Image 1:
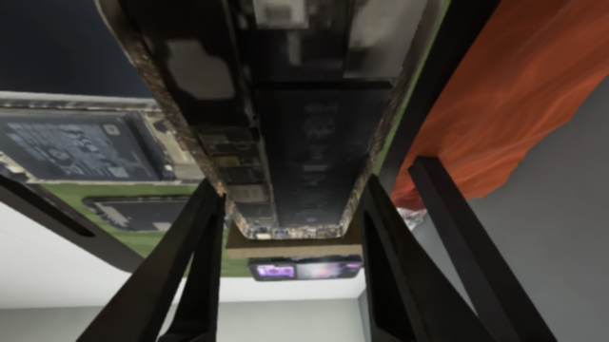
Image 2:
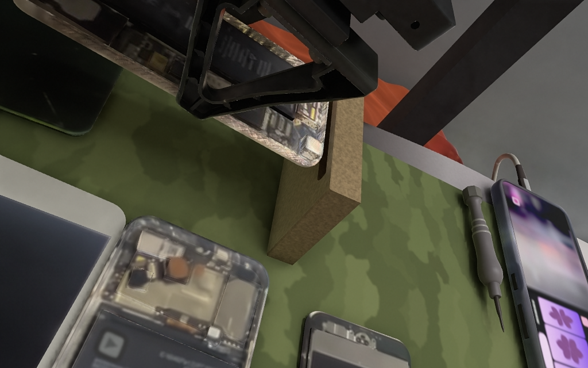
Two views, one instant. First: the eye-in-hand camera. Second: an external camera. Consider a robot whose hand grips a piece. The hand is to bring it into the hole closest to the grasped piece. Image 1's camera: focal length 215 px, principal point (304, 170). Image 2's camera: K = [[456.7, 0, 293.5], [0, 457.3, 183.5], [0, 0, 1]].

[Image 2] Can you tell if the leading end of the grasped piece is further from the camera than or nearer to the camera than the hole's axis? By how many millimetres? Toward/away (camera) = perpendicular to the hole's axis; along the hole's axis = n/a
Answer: Nearer, 1 mm

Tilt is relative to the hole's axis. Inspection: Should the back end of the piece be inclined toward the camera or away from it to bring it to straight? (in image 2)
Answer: The back end should be inclined 4° away from the camera.

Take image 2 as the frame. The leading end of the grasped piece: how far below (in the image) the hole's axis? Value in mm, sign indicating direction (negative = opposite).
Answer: -1

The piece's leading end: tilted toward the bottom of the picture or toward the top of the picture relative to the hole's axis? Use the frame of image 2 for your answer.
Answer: Down

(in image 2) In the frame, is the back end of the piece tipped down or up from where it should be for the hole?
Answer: up
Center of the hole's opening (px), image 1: (295, 234)
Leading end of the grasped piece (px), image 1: (295, 234)
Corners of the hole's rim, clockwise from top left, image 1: (247, 230), (342, 227), (344, 238), (245, 241)
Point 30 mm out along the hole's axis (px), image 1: (293, 210)
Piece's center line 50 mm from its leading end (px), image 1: (292, 199)
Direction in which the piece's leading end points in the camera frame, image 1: [0.00, 0.59, 0.81]
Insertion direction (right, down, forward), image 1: [0.00, 0.68, 0.73]
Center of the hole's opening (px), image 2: (326, 128)
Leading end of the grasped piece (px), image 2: (324, 124)
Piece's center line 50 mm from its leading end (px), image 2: (237, 71)
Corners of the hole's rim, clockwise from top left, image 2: (334, 81), (325, 173), (316, 183), (327, 92)
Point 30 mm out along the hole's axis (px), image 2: (273, 102)
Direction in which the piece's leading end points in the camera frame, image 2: [0.82, 0.44, 0.36]
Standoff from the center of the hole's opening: 2 mm
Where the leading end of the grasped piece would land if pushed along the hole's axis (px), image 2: (328, 126)
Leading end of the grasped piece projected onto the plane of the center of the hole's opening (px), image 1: (295, 236)
